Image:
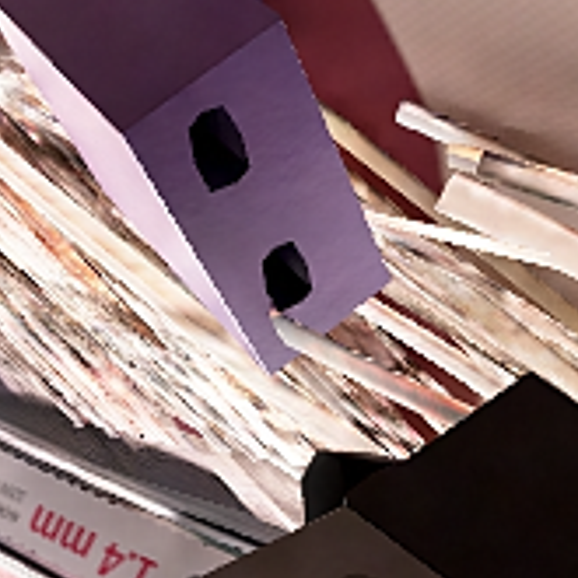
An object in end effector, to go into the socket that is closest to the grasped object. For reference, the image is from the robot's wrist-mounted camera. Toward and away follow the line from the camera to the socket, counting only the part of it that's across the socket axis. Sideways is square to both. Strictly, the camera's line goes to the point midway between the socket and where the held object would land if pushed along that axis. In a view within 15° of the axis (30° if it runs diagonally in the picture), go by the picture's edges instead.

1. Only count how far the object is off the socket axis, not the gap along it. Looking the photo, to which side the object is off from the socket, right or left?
Left

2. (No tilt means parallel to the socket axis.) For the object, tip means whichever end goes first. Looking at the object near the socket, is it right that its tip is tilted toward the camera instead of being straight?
No

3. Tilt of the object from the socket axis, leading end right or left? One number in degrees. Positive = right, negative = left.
-14

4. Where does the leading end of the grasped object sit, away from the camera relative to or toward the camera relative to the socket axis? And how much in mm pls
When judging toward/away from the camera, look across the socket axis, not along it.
5.3 mm away

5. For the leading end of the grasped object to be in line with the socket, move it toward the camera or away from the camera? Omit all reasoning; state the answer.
Toward

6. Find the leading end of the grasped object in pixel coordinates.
(279, 327)

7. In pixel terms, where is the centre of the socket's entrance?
(286, 277)

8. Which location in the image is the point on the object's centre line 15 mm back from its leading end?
(360, 368)

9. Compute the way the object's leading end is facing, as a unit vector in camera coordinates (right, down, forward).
[-0.64, -0.23, 0.74]

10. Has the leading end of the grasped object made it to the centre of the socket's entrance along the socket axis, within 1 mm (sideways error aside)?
Yes

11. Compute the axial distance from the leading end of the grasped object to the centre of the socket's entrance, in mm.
0.8

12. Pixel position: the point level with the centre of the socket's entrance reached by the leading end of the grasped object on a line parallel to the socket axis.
(276, 324)

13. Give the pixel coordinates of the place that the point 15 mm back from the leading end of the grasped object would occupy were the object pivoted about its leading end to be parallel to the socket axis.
(345, 395)
